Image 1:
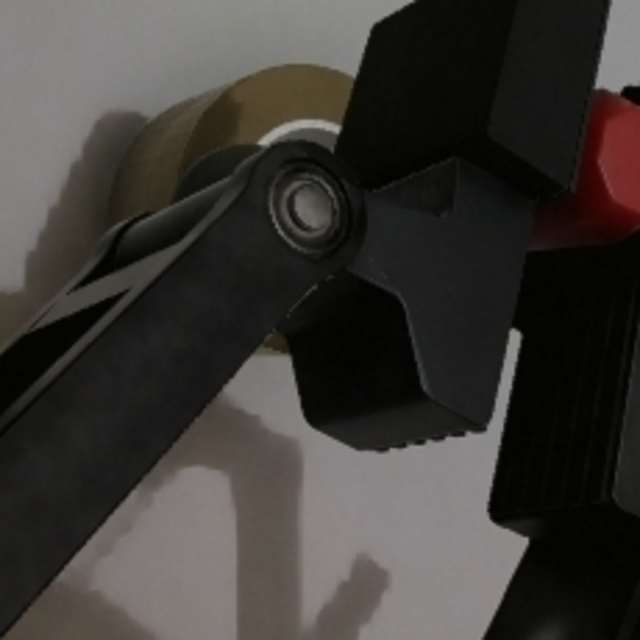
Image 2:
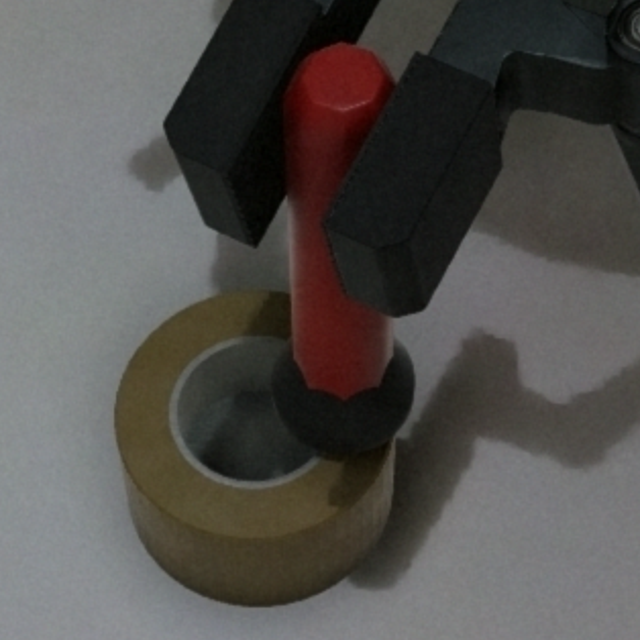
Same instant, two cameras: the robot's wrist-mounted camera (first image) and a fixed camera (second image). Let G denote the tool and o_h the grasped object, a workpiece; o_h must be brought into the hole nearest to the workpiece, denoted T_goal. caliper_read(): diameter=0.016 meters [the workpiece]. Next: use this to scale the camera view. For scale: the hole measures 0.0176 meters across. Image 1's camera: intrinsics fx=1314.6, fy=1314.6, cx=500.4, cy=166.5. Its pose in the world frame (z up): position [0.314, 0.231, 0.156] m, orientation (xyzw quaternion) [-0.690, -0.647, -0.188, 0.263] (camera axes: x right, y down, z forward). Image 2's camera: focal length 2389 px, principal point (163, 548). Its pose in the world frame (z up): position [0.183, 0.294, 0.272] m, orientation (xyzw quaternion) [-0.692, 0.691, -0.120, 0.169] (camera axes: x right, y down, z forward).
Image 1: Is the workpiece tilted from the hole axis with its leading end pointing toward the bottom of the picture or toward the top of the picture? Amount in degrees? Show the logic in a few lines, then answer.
Leading end at (240, 224)
50 mm back along its center line: (545, 175)
If it were straight, that would be at (543, 165)
The difference has a component of 9.5 px toward the bottom of the picture
At about 13.7 px/mm, that's 9.5 / 13.7 = 0.7 mm
Its back end leans asin(0.7 / 50) = 1° that way, so its leading end points toward the top of the picture
Answer: up, 1°
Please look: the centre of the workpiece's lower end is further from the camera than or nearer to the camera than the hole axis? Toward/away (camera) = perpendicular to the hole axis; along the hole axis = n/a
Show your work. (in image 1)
Image 1: leading end at (240, 224), hole at (317, 207)
Image 2: leading end at (343, 391), hole at (254, 410)
Let g be the gap along the axis, d the offset away from image 1's camera, and s the offset downward in image 1
s ≈ 0.2 mm
In image 1 it looks -8.0 mm out along the axis: 0.49 g + 0.87 d = -8.0
In image 2 it looks 10.1 mm across the axis (right is positive): -1.0 d - 0.06 s = 10.1
Solving: g = 1.6 mm, d = -10.1 mm
Answer: nearer
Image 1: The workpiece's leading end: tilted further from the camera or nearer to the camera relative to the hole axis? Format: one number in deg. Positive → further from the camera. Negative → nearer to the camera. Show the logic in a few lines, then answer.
If it were straight, the workpiece would be seen about 26° from end-on
It's seen about 26° from end-on
Its back end leans 26 - 26 = 0°
Answer: 0
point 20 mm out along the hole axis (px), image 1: (418, 188)
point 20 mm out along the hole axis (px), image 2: (248, 325)
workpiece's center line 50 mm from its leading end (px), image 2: (342, 139)
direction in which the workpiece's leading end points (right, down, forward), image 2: [0.07, 0.41, 0.91]
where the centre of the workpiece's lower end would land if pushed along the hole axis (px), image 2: (343, 398)
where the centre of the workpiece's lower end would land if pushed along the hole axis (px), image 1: (233, 225)
